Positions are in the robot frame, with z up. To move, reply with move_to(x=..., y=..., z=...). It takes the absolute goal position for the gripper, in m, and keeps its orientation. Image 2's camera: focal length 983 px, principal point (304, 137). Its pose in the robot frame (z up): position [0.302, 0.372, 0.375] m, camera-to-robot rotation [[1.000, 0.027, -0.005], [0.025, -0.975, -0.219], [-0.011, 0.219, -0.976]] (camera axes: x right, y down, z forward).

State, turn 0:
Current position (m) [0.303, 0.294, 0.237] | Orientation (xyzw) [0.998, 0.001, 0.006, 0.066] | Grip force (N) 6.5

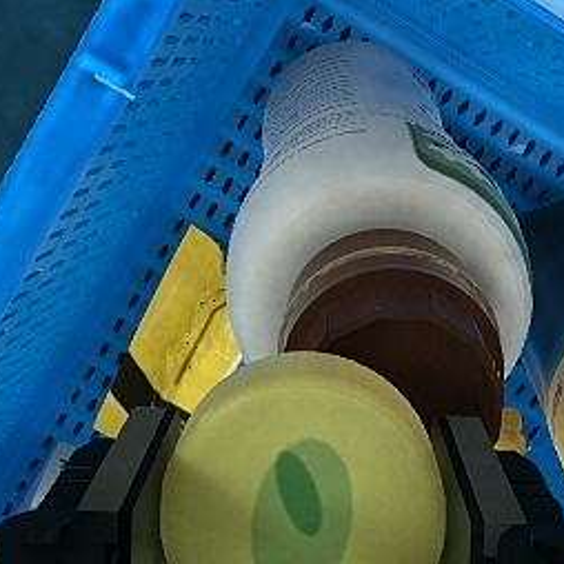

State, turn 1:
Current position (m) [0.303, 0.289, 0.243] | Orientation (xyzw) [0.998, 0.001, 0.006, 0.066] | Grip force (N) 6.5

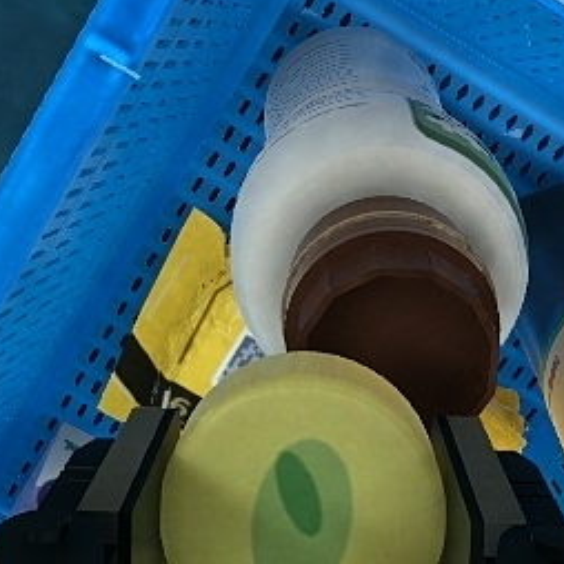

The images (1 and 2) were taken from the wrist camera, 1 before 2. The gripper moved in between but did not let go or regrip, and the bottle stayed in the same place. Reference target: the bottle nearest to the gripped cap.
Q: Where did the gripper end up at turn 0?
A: [0.303, 0.294, 0.237]
